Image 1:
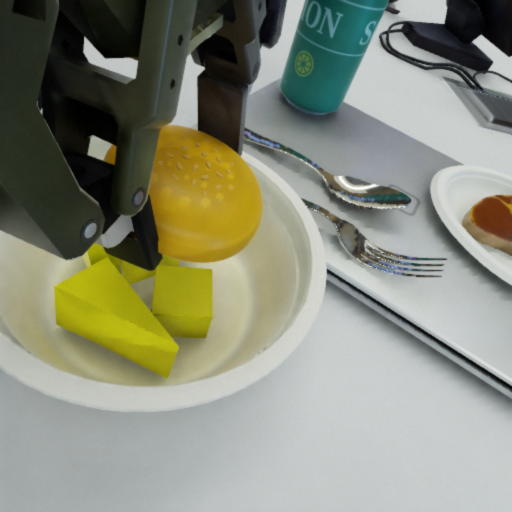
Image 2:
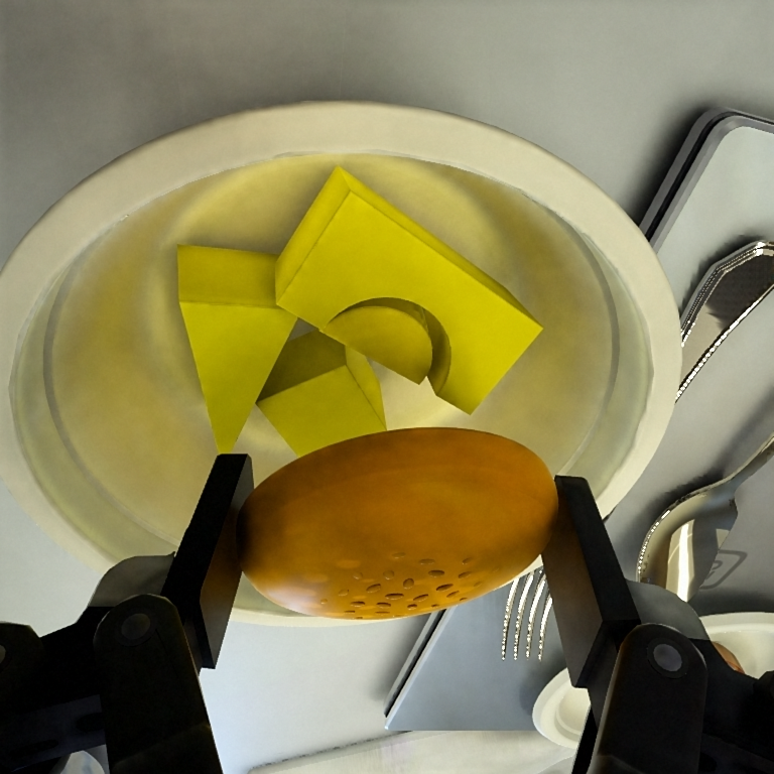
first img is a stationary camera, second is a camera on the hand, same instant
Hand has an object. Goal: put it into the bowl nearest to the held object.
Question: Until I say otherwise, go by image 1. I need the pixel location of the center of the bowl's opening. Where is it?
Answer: (163, 225)
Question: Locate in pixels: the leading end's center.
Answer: (186, 195)
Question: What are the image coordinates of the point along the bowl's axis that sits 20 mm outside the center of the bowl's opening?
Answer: (165, 191)
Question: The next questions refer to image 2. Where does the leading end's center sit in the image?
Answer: (395, 515)
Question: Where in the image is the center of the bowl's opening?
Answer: (349, 457)
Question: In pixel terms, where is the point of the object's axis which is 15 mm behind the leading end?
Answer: (405, 580)
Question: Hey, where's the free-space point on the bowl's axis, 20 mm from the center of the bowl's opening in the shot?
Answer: (354, 527)
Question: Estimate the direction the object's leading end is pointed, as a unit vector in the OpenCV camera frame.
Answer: [-0.13, -0.77, 0.62]
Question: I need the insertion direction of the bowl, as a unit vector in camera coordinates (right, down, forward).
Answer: [-0.10, -0.64, 0.77]
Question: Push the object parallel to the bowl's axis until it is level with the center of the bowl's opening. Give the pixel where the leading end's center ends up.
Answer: (388, 470)
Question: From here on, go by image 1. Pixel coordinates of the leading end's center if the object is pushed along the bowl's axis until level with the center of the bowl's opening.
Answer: (183, 217)
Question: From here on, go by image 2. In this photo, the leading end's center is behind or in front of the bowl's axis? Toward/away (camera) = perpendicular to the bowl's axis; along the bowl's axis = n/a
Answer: Behind
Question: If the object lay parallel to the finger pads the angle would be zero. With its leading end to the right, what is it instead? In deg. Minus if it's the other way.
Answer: -9.8
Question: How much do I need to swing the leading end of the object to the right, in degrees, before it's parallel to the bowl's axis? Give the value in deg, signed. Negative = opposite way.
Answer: 1.4
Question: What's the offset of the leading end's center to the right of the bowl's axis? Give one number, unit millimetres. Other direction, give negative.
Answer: 9.1
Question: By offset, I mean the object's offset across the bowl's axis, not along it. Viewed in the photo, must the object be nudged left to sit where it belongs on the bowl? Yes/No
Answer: Yes
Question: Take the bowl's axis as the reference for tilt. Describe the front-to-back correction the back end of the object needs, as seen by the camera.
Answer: Leaning toward the camera
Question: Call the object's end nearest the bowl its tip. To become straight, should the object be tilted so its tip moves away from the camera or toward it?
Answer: It should be tilted so its tip moves away from the camera.
